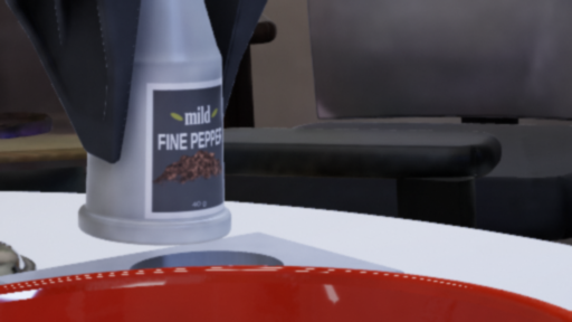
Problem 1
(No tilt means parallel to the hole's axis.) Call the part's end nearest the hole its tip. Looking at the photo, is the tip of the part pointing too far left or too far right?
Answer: It's pointing too far left.
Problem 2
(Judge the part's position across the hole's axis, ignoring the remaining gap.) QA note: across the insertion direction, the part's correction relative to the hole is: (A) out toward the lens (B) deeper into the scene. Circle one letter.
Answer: B
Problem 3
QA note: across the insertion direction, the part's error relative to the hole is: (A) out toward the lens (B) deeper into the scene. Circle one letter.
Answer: A
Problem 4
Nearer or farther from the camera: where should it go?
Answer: farther
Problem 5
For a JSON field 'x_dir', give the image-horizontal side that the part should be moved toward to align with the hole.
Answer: right
